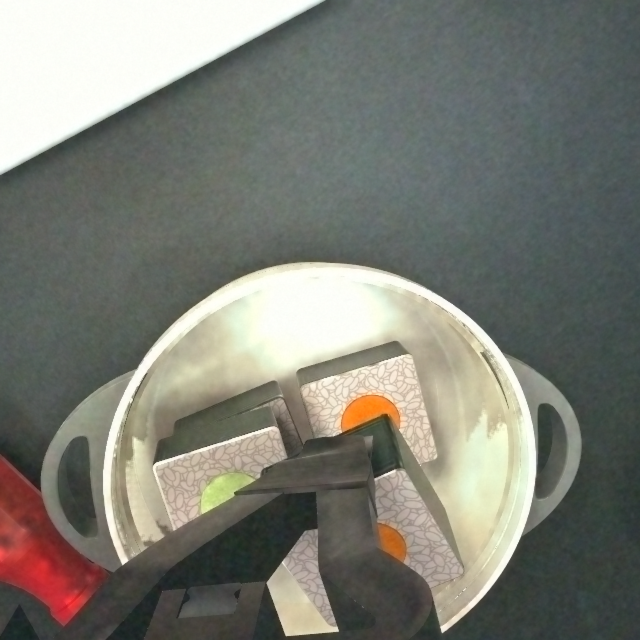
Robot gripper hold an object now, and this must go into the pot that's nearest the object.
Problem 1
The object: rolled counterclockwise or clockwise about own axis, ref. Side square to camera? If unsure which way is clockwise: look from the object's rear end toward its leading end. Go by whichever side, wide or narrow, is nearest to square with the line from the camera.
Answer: Counterclockwise
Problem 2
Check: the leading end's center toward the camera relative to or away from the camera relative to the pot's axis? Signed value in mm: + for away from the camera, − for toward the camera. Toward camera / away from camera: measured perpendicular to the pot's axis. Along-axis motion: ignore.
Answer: -0.6
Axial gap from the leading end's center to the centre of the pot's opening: 9.7 mm
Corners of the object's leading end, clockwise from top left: [256, 469], [387, 408], [447, 510], [324, 563]
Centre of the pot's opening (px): [326, 484]
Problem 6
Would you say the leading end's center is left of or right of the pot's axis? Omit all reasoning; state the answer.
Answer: Right
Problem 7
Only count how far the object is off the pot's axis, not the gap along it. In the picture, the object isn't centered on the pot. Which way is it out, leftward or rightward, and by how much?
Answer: Rightward, 6.2 mm
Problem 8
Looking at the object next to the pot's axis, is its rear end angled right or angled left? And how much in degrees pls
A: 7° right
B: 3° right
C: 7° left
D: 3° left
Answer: C
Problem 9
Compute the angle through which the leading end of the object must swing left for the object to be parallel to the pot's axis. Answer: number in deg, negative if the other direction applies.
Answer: 7
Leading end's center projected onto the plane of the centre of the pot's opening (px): [348, 474]
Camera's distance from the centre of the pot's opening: 20.0 cm
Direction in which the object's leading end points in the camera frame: [-0.06, -0.46, 0.89]
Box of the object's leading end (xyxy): [256, 408, 447, 563]
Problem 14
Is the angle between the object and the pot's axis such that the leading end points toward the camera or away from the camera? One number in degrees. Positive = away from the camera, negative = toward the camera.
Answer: -14
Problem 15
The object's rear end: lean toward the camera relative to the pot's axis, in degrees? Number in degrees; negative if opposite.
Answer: -14
